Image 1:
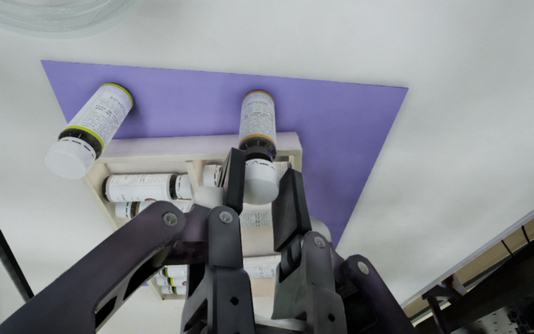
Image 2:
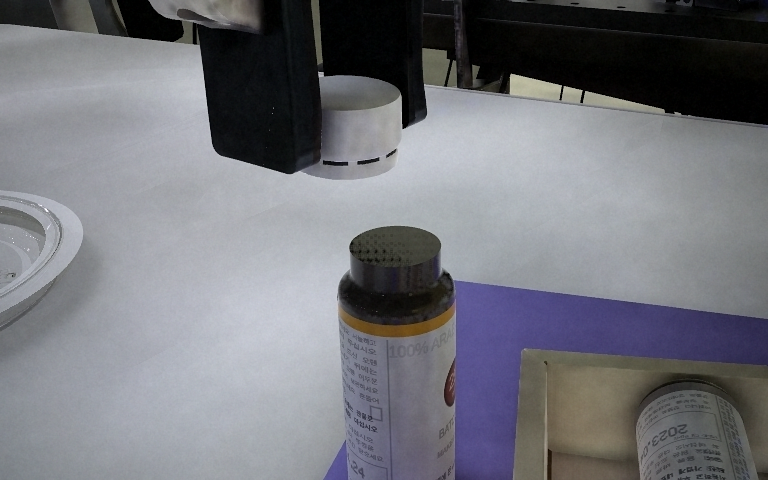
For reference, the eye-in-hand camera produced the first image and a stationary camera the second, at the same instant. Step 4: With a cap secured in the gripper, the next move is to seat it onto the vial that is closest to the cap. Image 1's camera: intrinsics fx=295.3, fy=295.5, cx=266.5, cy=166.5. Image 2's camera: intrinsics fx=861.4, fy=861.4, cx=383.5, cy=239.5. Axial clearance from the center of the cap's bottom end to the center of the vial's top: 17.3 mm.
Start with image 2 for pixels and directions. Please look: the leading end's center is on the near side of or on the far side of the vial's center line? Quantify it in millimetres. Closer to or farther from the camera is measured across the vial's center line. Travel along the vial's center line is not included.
Far side, 3.5 mm
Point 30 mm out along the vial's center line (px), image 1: (256, 203)
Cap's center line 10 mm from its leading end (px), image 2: (344, 109)
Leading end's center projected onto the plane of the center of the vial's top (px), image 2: (349, 239)
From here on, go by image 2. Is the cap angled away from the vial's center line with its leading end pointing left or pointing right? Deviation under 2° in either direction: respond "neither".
Left
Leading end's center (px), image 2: (344, 159)
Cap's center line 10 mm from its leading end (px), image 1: (257, 187)
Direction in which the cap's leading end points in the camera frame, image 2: [-0.02, 0.89, 0.46]
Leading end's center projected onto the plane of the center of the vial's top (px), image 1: (258, 151)
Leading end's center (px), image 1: (258, 172)
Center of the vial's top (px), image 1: (256, 164)
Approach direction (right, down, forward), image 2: [0.04, 0.90, 0.44]
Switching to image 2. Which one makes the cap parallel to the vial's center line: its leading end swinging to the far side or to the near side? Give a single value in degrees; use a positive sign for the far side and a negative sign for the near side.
-1
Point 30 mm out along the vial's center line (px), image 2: (390, 98)
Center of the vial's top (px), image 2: (395, 245)
